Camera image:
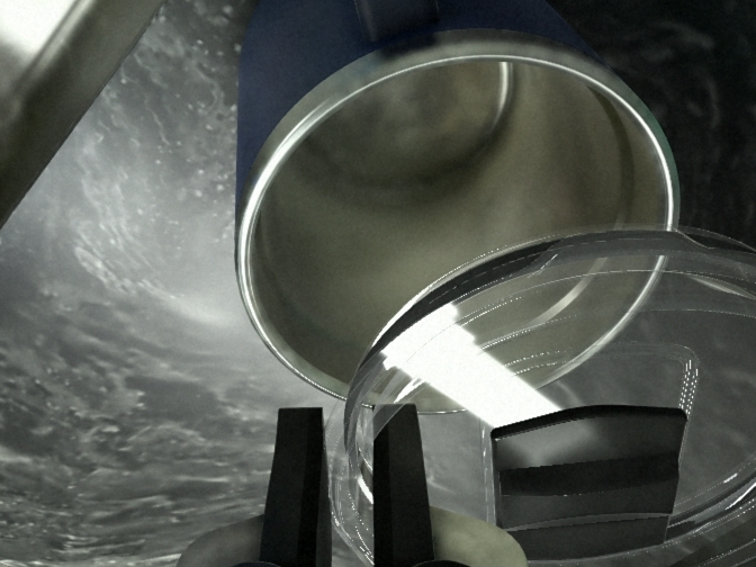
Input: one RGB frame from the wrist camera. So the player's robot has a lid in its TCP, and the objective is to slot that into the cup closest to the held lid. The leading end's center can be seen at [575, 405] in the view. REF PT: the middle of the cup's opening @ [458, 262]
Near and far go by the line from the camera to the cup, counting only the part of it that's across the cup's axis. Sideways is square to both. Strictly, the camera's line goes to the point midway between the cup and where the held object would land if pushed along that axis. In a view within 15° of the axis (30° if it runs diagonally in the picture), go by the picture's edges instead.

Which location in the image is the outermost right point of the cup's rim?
[664, 178]
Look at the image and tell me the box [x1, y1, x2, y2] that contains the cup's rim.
[250, 63, 664, 408]
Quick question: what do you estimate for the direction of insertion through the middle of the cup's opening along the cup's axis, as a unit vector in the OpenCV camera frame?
[-0.08, -0.59, 0.80]
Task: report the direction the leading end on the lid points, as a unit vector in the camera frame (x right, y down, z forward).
[0.00, -0.63, 0.77]
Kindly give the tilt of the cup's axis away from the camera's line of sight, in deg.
38°
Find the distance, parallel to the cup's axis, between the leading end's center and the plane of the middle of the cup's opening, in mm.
32 mm
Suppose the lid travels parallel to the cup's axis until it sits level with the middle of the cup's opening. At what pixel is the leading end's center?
[524, 294]
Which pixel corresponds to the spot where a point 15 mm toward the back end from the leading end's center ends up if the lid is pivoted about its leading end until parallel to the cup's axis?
[606, 473]
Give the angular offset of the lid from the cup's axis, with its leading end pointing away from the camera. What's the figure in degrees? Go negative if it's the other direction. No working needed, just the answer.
-1
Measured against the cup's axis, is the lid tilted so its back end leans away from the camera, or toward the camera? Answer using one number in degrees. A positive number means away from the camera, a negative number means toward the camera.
+1
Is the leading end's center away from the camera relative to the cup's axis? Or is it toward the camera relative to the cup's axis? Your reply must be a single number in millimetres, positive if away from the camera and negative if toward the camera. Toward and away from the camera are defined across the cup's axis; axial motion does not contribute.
+14
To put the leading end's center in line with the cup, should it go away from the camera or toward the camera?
Toward
